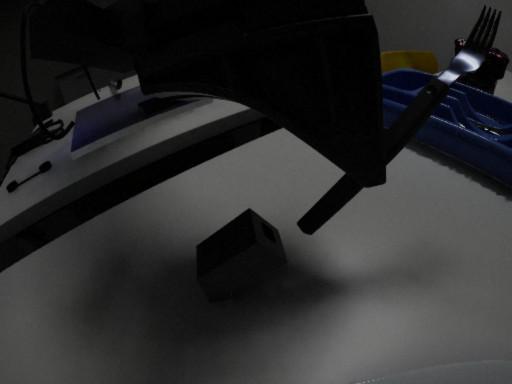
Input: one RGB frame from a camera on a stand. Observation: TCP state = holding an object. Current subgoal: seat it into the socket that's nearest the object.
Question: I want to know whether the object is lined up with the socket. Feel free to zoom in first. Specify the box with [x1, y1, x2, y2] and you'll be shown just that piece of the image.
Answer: [240, 160, 370, 290]
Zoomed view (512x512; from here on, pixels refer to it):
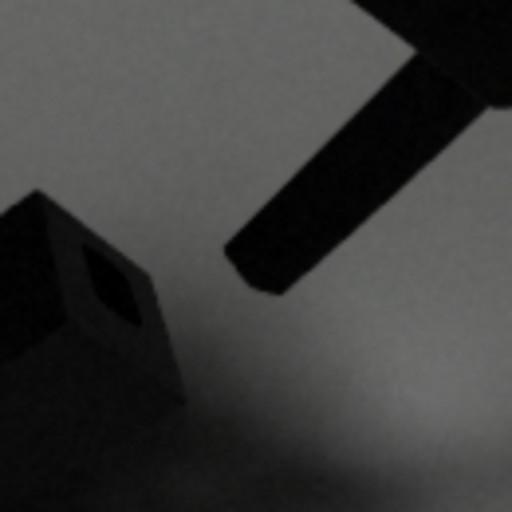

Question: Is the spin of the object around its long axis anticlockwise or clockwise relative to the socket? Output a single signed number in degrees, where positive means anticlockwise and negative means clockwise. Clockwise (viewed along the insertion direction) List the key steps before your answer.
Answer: Across its leading end, its midline runs from (235, 254) to (264, 296)
Matched to the socket, that would run from (238, 256) to (260, 294)
So it's rolled about 13° anticlockwise
So: 13

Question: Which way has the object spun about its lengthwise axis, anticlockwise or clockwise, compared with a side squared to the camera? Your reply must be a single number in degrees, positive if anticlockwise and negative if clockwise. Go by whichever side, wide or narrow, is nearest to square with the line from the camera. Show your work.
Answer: Across its leading end, its midline runs from (235, 254) to (264, 296)
Square to the camera, that would run from (230, 254) to (269, 296)
So it's rolled about 29° clockwise
So: -29

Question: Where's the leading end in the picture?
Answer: (249, 275)

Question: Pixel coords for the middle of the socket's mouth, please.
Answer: (112, 286)

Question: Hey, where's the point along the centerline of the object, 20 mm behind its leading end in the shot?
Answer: (353, 176)

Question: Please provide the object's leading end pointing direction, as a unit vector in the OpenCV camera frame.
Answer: [-0.66, 0.70, 0.27]

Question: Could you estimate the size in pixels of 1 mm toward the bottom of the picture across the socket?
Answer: 7.0

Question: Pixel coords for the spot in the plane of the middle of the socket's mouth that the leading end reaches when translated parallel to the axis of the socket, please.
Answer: (154, 336)

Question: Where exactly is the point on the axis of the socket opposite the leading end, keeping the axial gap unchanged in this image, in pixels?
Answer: (208, 222)
